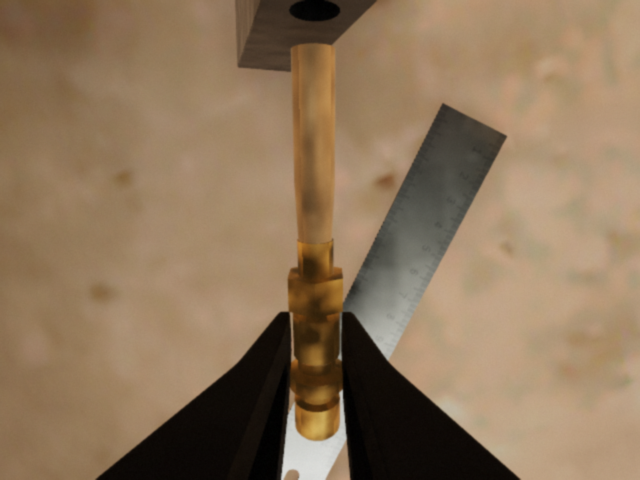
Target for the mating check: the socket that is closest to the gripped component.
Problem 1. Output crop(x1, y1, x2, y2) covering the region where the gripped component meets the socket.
crop(170, 0, 430, 260)
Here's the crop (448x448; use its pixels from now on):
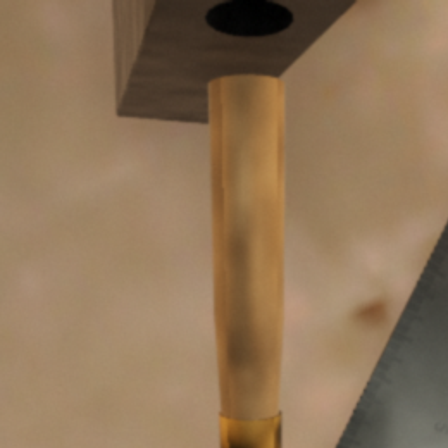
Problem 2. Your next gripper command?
Swing the gripped component's tail end 5° to the near side, pivoting on its leading end. Shift the gripped component 2.8 mm to the near side. Then guide it straight in.
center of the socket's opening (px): (249, 19)
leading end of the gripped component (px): (246, 84)
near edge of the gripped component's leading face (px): (246, 74)
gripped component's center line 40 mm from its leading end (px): (249, 365)
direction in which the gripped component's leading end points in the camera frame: [-0.01, -0.97, -0.25]
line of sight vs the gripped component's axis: 78°
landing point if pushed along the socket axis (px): (246, 27)
